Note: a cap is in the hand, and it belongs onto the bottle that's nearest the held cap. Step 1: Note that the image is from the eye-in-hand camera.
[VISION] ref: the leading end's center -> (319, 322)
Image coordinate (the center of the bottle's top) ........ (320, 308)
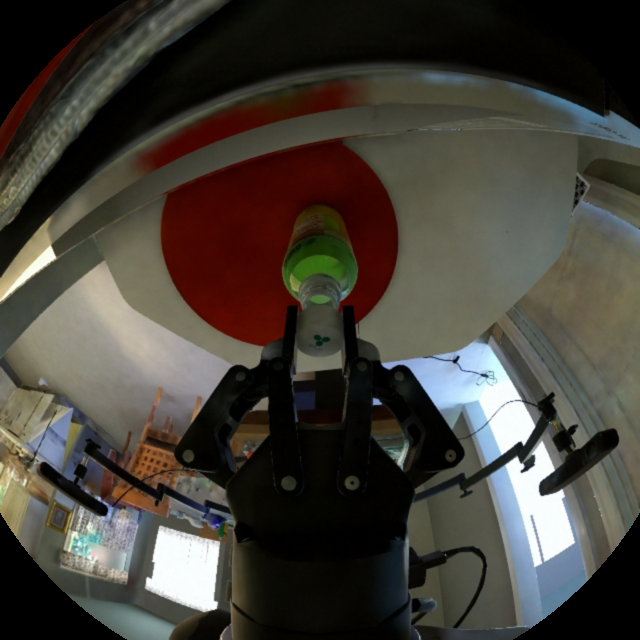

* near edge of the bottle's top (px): (320, 292)
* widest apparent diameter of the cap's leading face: 47 px
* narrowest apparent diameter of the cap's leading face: 35 px
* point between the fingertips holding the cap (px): (319, 314)
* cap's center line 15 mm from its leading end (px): (319, 339)
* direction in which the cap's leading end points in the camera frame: [-0.01, -0.67, 0.74]
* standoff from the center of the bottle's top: 16 mm
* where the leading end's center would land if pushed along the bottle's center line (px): (319, 307)
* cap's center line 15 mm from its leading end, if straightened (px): (319, 337)
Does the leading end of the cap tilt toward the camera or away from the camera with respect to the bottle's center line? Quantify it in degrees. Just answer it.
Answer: toward, 6°
